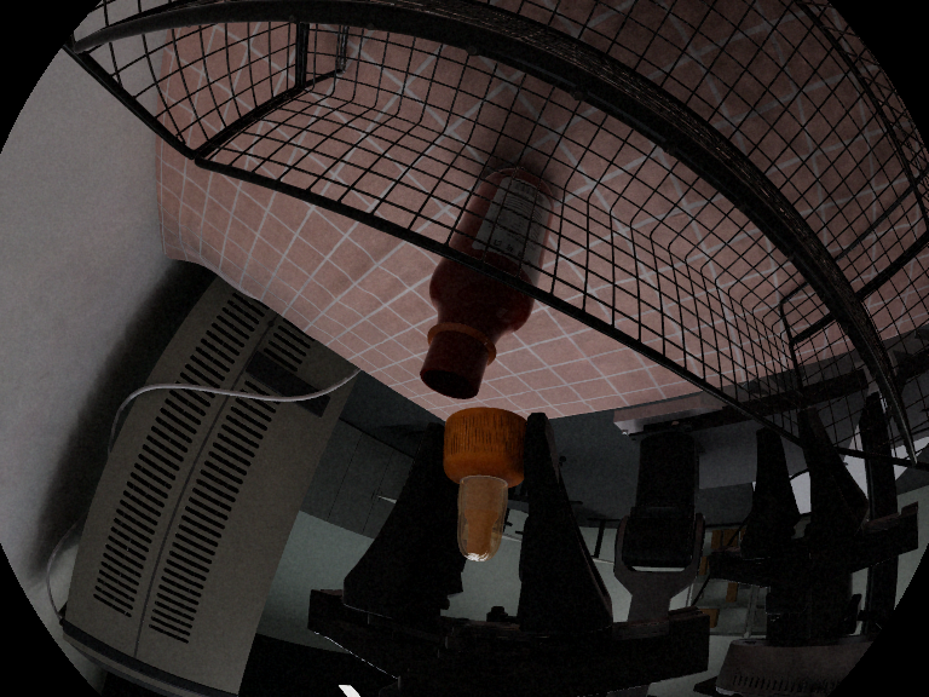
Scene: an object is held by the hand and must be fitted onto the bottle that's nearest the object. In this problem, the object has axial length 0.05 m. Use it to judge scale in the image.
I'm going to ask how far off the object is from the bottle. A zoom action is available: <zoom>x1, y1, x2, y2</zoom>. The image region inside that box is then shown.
<zoom>330, 320, 670, 660</zoom>
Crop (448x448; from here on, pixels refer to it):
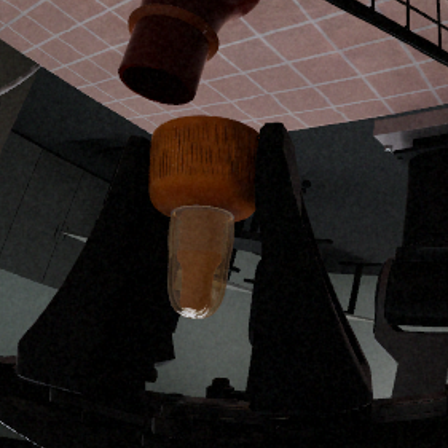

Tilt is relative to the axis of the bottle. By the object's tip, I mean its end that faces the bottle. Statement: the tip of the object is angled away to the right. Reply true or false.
false

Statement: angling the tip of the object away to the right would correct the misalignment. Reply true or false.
true

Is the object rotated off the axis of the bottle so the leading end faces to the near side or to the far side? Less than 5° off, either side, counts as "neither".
Far side

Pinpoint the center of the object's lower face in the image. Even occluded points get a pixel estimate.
(208, 143)

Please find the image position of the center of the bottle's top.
(155, 85)

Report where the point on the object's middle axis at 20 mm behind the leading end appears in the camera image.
(202, 208)

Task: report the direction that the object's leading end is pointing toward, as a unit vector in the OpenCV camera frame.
[0.11, -0.77, 0.63]

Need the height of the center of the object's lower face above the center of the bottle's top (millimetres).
12.8

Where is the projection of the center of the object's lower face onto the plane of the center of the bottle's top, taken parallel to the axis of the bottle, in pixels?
(218, 104)

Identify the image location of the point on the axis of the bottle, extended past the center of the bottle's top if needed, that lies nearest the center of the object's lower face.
(142, 123)
